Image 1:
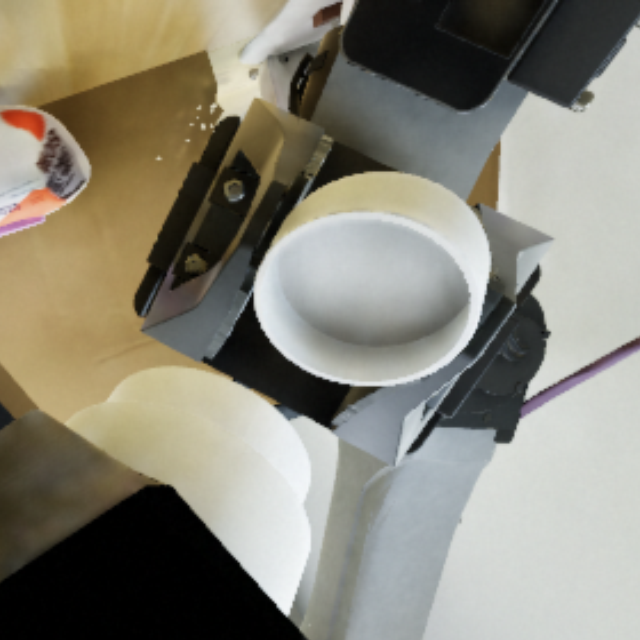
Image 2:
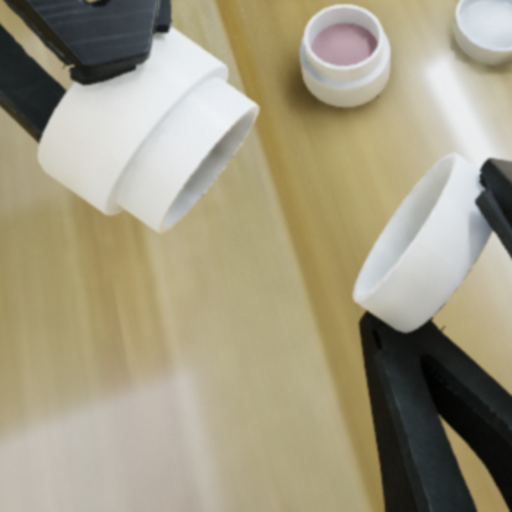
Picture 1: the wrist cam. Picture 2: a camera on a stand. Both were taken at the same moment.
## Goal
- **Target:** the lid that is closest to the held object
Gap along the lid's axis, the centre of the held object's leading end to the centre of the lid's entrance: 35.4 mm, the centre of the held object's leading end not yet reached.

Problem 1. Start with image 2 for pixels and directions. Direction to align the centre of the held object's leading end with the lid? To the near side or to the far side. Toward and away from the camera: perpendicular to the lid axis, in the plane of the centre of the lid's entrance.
Near side

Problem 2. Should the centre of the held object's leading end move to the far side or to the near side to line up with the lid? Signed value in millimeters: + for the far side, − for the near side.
-2.4

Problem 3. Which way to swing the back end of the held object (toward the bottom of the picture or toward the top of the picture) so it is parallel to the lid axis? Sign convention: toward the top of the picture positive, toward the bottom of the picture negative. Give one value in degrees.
-1

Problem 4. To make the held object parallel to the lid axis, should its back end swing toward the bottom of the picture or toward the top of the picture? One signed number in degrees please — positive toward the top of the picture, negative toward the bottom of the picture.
-1

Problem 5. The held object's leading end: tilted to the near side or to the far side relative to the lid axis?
Near side
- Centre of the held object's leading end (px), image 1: (201, 452)
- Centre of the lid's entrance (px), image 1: (356, 309)
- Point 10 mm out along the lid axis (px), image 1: (340, 351)
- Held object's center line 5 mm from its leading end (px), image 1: (187, 479)
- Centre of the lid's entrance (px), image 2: (404, 224)
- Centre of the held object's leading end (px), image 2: (211, 168)
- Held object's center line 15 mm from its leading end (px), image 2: (144, 121)
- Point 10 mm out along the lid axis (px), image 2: (361, 194)
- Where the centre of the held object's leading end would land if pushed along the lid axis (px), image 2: (366, 275)
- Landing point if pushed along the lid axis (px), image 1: (281, 291)
